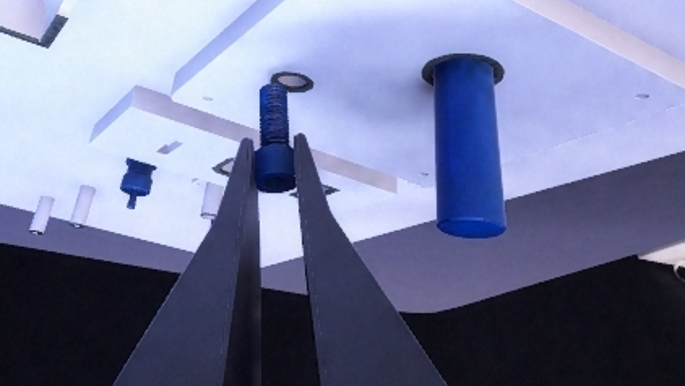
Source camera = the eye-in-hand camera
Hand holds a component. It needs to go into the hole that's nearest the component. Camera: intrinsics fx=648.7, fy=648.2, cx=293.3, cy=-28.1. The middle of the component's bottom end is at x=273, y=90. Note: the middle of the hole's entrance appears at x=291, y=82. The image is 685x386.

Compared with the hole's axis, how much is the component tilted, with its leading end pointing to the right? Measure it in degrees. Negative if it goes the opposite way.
-9
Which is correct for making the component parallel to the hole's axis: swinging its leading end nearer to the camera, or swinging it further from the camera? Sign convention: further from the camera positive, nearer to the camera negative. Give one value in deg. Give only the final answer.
-7
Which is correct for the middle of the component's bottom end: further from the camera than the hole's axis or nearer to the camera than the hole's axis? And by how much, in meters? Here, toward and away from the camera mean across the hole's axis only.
nearer, 0.004 m
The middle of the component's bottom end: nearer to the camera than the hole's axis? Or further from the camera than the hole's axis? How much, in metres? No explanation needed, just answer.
nearer, 0.004 m
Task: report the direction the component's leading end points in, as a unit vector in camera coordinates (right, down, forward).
[-0.05, -0.73, 0.68]
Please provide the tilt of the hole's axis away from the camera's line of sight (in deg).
63°
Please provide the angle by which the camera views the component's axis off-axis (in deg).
57°
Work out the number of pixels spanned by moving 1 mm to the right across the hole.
3.4
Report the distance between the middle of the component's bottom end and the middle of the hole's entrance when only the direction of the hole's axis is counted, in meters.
0.005 m
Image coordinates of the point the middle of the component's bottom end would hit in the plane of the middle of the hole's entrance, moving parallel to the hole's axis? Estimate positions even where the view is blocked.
x=275, y=73
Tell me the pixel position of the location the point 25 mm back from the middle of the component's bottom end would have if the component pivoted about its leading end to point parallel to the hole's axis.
x=261, y=176
